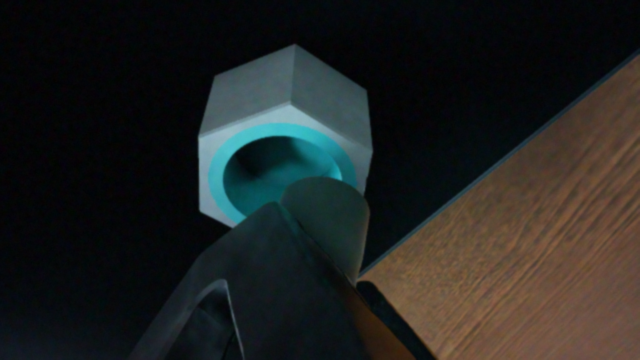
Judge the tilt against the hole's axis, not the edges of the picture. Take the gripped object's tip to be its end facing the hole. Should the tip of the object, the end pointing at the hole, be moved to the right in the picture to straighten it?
No
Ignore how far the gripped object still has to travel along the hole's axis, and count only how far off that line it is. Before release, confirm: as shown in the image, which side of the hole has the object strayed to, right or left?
Right
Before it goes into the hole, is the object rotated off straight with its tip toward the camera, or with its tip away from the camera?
It's rotated with its tip toward the camera.
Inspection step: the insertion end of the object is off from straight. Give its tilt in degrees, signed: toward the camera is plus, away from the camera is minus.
4°
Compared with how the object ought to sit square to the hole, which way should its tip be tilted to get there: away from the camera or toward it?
Away from the camera
